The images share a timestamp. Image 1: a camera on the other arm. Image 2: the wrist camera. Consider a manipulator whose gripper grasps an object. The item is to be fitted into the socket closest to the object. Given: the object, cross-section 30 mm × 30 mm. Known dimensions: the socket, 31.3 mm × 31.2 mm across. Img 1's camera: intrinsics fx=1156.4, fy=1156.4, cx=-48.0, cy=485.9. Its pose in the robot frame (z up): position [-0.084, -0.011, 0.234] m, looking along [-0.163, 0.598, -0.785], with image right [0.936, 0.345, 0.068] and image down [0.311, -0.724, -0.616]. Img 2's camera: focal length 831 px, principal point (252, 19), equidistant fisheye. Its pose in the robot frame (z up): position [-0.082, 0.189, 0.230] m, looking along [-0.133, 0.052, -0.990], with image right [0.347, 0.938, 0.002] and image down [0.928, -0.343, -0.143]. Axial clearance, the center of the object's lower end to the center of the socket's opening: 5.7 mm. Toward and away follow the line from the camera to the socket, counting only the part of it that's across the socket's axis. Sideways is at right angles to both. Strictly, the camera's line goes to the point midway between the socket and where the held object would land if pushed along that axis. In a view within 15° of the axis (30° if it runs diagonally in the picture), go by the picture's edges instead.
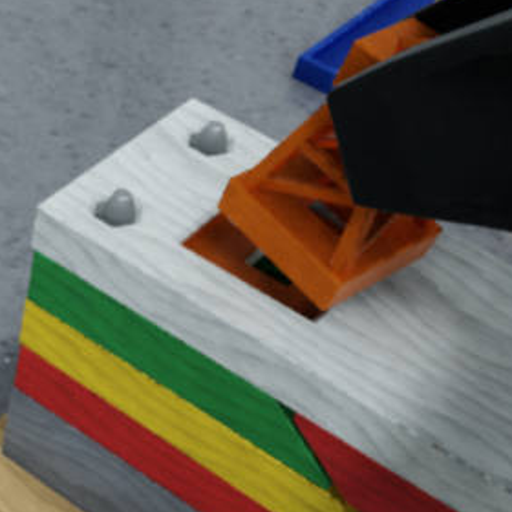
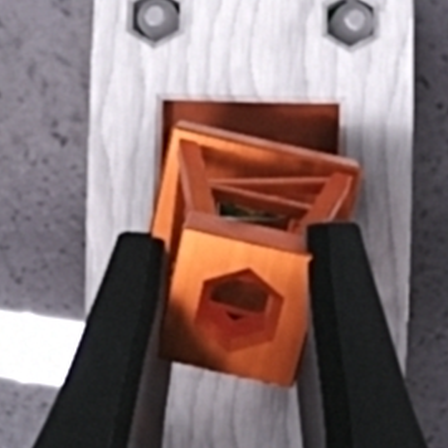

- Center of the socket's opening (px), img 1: (286, 241)
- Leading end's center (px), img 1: (319, 233)
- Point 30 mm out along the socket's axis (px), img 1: (335, 111)
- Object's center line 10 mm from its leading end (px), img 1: (341, 195)
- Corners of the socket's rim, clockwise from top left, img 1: (175, 240), (261, 171), (395, 243), (314, 321)
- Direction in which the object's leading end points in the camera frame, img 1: [-0.16, 0.53, 0.84]
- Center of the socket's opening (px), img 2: (249, 191)
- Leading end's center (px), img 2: (247, 227)
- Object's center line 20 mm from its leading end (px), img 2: (243, 261)
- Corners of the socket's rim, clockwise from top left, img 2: (158, 95), (344, 99), (340, 283), (154, 279)
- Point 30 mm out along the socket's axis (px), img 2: (249, 205)
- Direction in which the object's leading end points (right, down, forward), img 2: [0.02, 0.01, 1.00]
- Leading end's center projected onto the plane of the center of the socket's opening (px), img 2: (247, 224)
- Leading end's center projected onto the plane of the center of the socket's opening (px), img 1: (310, 256)
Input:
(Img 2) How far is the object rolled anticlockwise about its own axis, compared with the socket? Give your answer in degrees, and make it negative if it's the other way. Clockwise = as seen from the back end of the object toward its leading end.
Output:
-12
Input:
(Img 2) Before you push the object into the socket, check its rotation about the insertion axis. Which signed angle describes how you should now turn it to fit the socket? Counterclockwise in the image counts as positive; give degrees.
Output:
+12°
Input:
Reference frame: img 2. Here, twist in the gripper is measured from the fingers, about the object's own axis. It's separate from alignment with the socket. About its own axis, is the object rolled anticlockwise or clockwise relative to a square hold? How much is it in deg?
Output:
12° clockwise
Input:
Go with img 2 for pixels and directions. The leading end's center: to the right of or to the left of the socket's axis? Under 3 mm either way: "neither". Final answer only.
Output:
neither
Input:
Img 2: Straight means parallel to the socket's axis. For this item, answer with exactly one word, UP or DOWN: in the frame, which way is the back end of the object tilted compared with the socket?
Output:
DOWN
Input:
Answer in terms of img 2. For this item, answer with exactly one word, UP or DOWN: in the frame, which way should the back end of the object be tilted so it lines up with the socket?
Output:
UP
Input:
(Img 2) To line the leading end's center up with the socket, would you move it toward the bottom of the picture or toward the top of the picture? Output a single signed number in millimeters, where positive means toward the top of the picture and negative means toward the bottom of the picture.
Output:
5.7
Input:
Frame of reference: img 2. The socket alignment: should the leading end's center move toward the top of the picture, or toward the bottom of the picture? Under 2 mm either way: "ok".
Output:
Up
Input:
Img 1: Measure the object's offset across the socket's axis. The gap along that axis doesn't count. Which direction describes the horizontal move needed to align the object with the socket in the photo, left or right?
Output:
Left
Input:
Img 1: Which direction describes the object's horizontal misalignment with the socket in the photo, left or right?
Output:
Right
